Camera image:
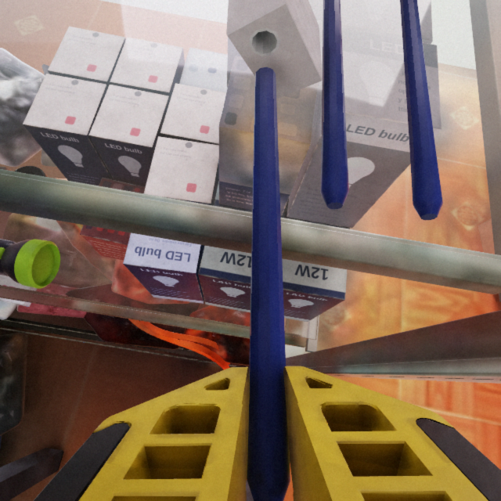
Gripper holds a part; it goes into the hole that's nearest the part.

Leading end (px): [265, 75]
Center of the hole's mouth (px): [264, 42]
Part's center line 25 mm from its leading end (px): [265, 128]
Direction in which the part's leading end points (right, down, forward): [0.01, -0.94, 0.35]
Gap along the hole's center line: 9.5 mm
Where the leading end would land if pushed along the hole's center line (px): [265, 57]
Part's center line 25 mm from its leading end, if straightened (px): [264, 129]
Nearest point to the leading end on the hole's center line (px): [264, 62]
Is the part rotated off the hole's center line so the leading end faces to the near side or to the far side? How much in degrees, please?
1° to the far side
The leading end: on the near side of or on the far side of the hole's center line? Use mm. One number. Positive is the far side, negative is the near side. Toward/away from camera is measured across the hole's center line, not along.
6.2
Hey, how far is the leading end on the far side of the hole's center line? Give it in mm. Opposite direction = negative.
6.2
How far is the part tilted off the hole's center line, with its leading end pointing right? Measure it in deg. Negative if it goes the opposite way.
-1
